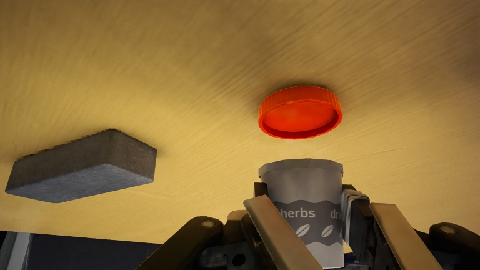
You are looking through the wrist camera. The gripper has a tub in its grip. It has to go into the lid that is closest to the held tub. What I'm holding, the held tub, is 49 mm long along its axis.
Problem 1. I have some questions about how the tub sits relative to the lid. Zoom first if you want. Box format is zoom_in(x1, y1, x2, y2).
zoom_in(180, 30, 420, 270)
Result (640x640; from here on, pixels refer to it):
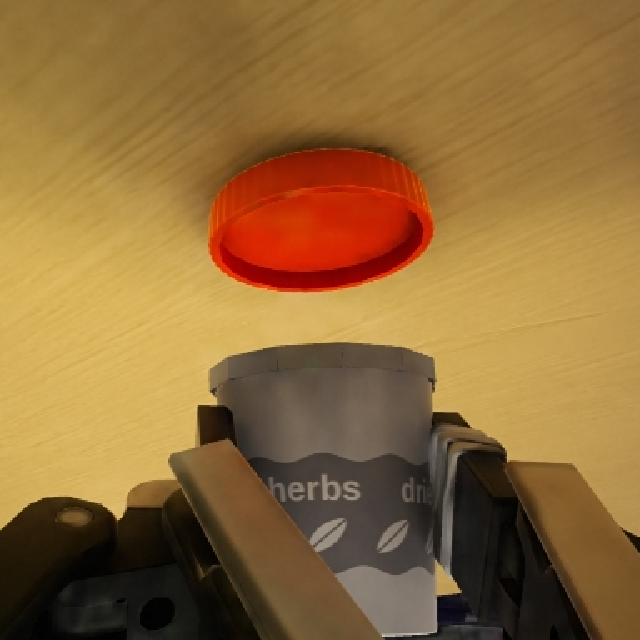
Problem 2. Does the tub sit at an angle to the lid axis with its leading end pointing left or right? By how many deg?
2° right
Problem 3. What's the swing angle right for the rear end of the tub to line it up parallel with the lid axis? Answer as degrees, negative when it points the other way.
2
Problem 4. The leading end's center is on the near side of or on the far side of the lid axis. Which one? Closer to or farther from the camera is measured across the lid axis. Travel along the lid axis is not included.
near side
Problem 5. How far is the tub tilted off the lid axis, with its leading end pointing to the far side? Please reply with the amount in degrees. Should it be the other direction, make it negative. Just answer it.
-7
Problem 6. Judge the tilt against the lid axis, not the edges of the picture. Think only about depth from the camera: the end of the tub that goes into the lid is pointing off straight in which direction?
Toward the camera
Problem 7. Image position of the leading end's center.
(320, 370)
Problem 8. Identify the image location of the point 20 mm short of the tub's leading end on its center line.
(326, 469)
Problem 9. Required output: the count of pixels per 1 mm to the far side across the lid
2.0
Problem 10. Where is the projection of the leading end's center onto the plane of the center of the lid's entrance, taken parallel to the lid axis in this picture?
(307, 224)
